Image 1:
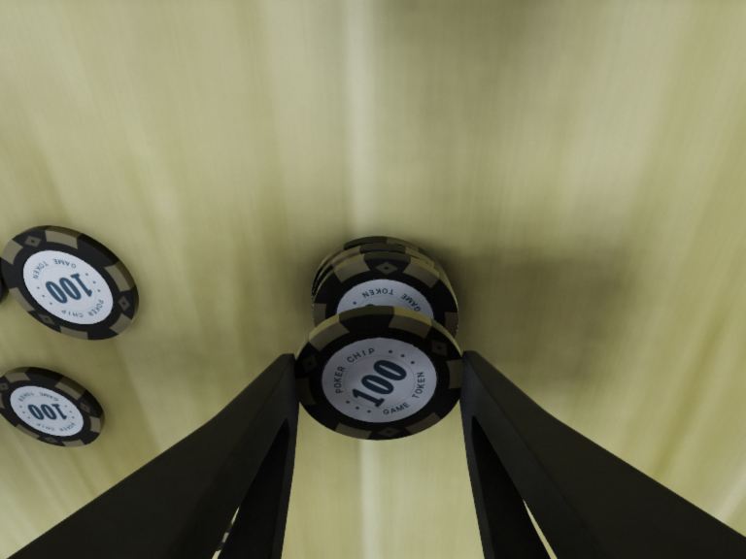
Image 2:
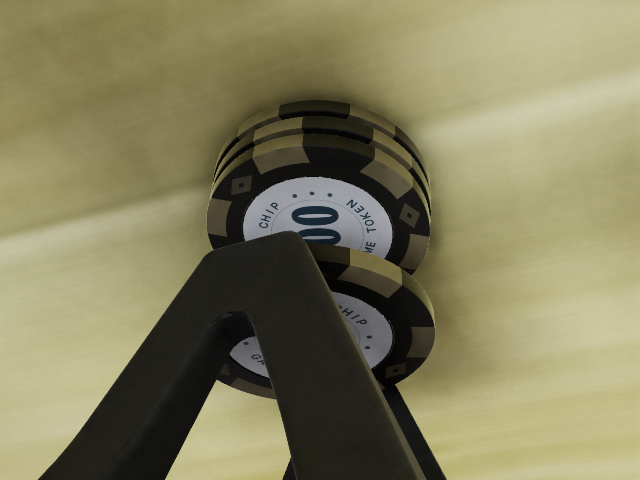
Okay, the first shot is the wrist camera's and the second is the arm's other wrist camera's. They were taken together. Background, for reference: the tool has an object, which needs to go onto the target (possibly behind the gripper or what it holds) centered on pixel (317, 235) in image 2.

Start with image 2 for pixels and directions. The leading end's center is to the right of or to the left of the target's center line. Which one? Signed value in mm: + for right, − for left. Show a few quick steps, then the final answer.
Leading end at (307, 323), target at (317, 235)
Gap along the axis ≈ 20.3 mm
Pushed straight on, it lands at (316, 235)
Its miss has a component of 1.1 px left
Scale that way ≈ 5.57 px/mm
Offset = 1.1 / 5.57 = 0.2 mm
Final answer: -0.2

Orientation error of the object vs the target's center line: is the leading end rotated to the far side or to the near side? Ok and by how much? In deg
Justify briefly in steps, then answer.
If it were straight, the object would be seen about 51° from end-on
It's seen about 56° from end-on
Its tail end leans 56 - 51 = 5° to the far side, so its leading end points to the near side
Final answer: near side, 5°

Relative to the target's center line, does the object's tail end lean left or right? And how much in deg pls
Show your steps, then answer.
Leading end at (307, 323)
10 mm back along its center line: (306, 378)
If it were straight, that would be at (302, 374)
The difference has a component of 3.9 px right
At about 6.6 px/mm, that's 3.9 / 6.6 = 0.6 mm
Its tail end leans asin(0.6 / 10) = 3° that way, so its leading end points left
Final answer: right, 3°
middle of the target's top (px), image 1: (384, 320)
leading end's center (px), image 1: (379, 373)
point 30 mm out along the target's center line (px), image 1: (375, 403)
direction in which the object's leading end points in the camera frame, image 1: [-0.01, -0.53, 0.85]
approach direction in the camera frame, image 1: [0.09, -0.54, 0.84]
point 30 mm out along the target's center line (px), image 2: (304, 372)
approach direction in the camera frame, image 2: [0.06, -0.70, 0.71]
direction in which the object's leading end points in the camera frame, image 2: [0.01, -0.76, 0.65]
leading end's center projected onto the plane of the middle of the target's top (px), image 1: (385, 321)

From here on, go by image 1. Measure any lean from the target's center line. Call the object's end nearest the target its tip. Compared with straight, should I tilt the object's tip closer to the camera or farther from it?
Closer to the camera.

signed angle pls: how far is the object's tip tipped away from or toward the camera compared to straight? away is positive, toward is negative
+2°
